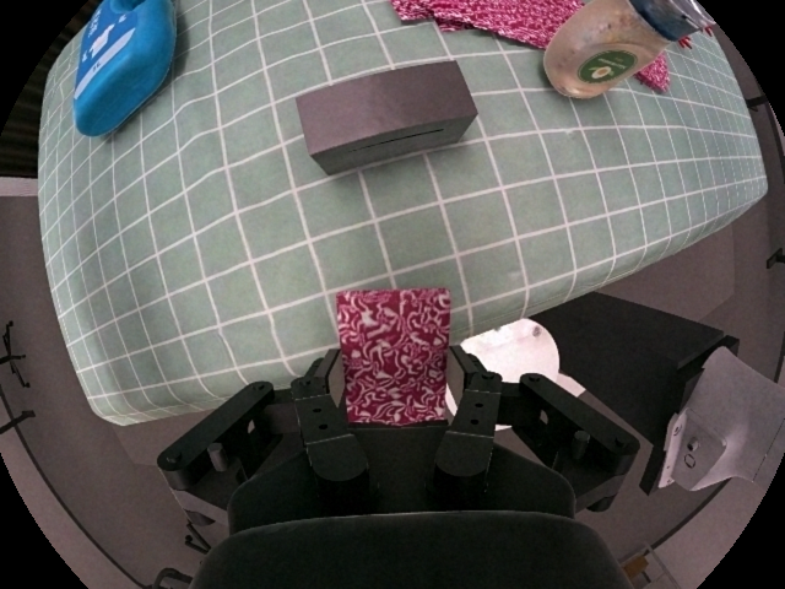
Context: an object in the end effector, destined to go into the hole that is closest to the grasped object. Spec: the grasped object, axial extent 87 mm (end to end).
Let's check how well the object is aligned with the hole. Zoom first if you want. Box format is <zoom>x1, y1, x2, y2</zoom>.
<zoom>140, 60, 570, 490</zoom>
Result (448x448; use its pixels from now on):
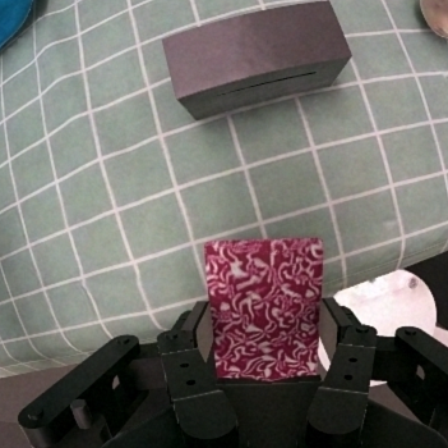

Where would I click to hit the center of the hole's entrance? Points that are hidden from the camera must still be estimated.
[266, 82]

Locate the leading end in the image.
[263, 239]

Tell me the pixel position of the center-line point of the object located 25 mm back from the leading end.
[265, 289]

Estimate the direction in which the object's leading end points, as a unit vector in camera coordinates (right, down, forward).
[-0.03, -0.97, -0.25]

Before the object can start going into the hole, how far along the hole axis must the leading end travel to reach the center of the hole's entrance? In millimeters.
80 mm

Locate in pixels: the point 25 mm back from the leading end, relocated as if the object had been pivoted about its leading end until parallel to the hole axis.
[277, 288]

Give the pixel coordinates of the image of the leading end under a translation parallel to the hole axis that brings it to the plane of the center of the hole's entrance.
[217, 77]

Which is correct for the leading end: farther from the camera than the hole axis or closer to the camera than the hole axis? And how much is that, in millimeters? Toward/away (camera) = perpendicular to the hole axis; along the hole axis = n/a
28 mm closer

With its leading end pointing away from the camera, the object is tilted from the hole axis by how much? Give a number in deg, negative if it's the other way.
-4

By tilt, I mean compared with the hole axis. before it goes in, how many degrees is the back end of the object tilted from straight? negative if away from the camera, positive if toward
-4°

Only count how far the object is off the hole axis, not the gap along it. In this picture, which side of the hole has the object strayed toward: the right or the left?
It has strayed toward the left.

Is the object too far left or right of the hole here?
left
